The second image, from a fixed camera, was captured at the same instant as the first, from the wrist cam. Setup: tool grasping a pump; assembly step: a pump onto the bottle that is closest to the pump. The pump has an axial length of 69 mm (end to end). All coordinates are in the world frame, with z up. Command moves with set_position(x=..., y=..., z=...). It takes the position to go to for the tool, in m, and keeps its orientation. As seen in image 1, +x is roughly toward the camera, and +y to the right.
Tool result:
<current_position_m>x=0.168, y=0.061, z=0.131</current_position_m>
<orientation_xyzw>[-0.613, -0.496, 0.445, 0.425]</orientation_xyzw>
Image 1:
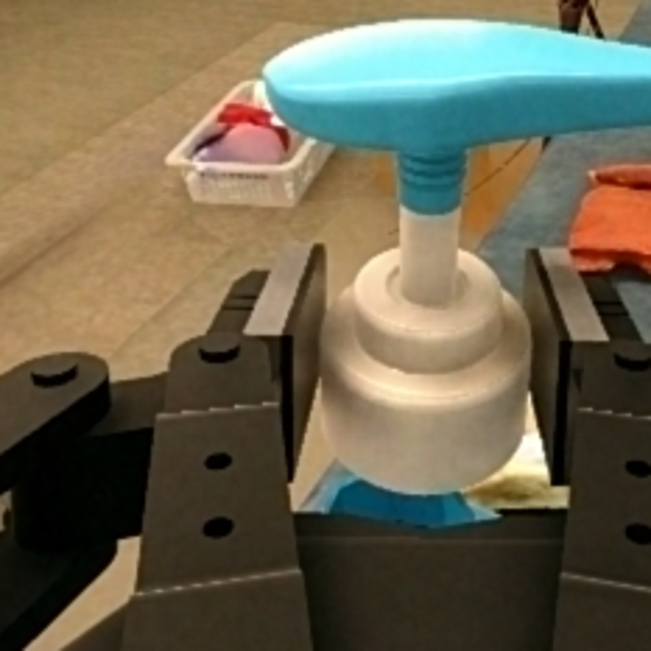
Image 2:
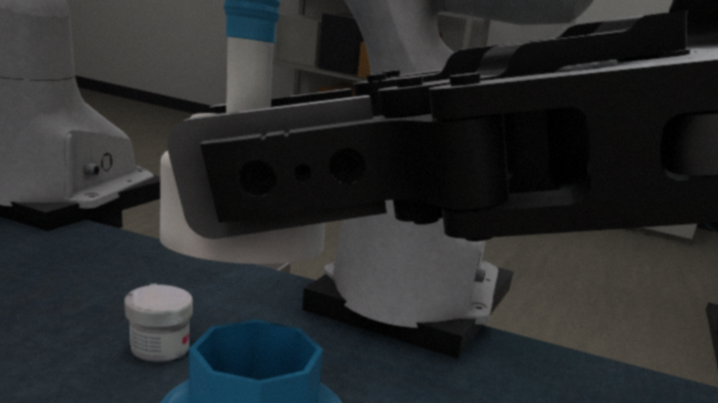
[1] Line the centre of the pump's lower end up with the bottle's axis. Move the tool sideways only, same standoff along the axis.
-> set_position(x=0.171, y=0.052, z=0.131)

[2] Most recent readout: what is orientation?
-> [-0.613, -0.496, 0.445, 0.425]
